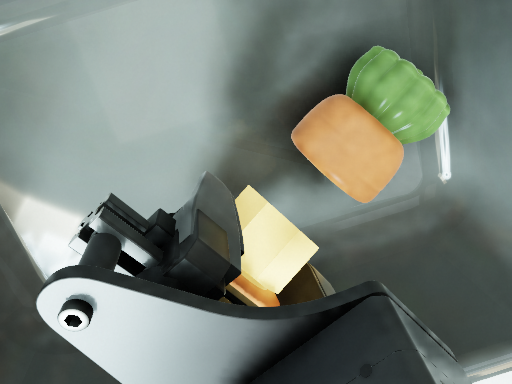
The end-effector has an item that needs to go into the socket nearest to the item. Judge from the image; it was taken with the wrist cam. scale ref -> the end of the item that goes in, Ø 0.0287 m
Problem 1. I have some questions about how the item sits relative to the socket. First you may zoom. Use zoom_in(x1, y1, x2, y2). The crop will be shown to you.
zoom_in(240, 120, 430, 310)
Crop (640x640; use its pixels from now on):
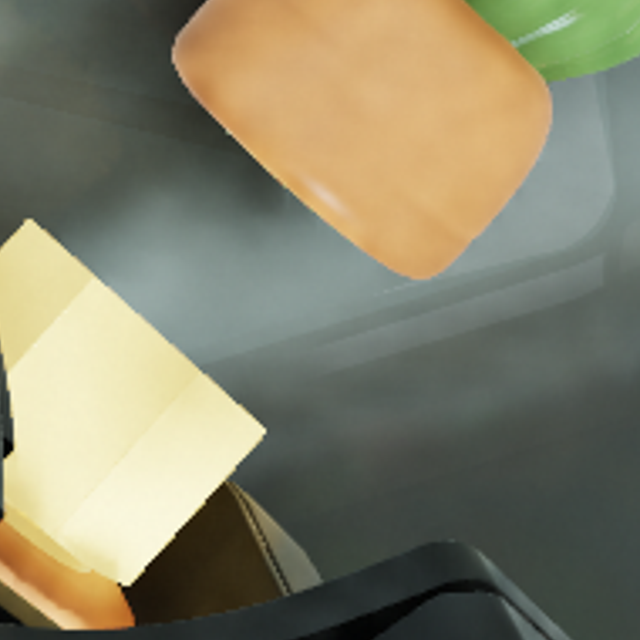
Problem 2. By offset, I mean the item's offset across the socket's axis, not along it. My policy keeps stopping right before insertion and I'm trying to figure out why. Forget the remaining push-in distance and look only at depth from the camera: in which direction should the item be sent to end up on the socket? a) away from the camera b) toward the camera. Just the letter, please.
a
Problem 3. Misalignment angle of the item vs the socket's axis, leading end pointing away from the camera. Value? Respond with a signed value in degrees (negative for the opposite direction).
+14
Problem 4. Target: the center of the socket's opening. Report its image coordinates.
(291, 170)
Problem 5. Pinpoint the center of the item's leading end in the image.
(147, 322)
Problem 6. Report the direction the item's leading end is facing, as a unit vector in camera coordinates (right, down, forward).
[0.66, -0.75, 0.00]
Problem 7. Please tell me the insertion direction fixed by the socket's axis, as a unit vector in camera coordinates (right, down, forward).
[0.64, -0.73, -0.24]
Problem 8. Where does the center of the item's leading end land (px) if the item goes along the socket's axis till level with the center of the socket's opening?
(276, 181)
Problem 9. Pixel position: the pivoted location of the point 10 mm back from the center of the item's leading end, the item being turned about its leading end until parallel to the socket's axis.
(79, 397)
